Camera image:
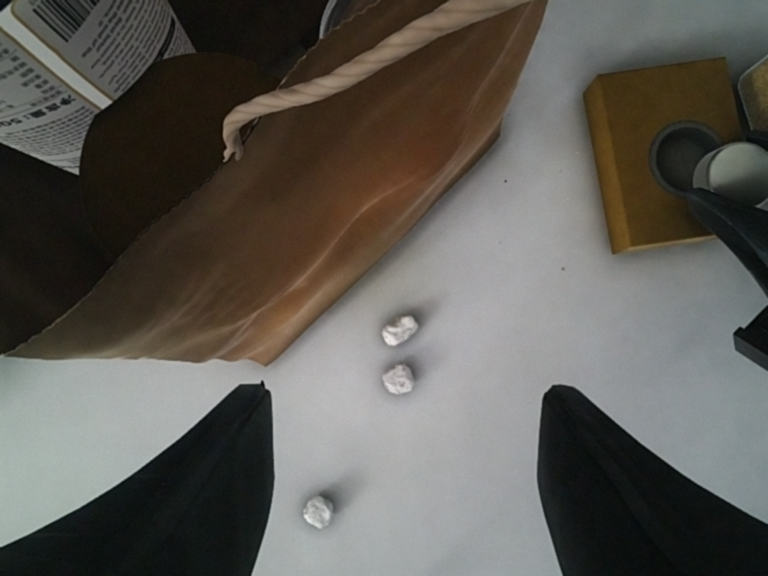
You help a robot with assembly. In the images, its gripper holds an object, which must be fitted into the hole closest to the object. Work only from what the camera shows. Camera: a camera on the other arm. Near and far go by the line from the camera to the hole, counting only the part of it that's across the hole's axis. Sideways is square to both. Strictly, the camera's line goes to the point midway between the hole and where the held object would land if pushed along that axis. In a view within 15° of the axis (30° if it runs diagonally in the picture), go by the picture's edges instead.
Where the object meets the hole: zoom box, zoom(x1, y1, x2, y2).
zoom(588, 140, 768, 320)
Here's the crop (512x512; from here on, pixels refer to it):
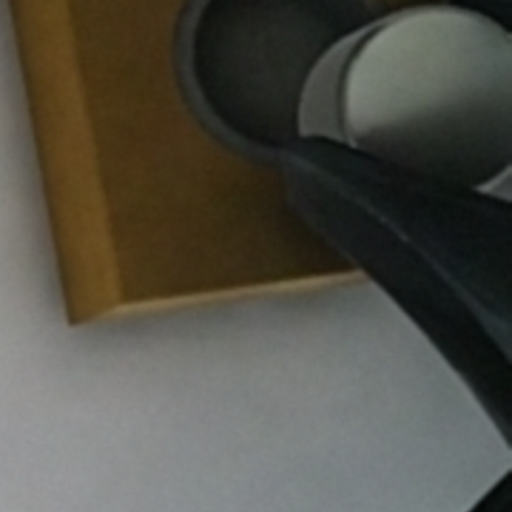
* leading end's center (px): (396, 119)
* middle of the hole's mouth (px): (288, 55)
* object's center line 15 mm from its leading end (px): (436, 103)
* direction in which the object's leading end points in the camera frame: [0.03, 0.04, 1.00]
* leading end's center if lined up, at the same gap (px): (305, 45)
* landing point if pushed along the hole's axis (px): (377, 128)

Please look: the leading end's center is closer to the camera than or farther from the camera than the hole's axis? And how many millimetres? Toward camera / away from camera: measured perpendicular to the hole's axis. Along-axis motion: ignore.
farther, 8 mm

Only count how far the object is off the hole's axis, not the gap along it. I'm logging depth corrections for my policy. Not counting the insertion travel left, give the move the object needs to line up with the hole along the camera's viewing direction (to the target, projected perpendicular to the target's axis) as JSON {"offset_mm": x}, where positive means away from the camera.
{"offset_mm": -8}

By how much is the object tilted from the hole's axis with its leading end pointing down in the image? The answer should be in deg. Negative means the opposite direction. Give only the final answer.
-2.1

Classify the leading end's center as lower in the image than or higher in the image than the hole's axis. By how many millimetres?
lower, 22 mm

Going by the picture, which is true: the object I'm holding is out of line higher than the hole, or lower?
lower

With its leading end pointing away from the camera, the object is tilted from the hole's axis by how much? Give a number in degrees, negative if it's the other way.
3.3

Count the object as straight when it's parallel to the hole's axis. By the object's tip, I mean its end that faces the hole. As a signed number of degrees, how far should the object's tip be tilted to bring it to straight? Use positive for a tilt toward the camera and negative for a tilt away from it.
+3.3°
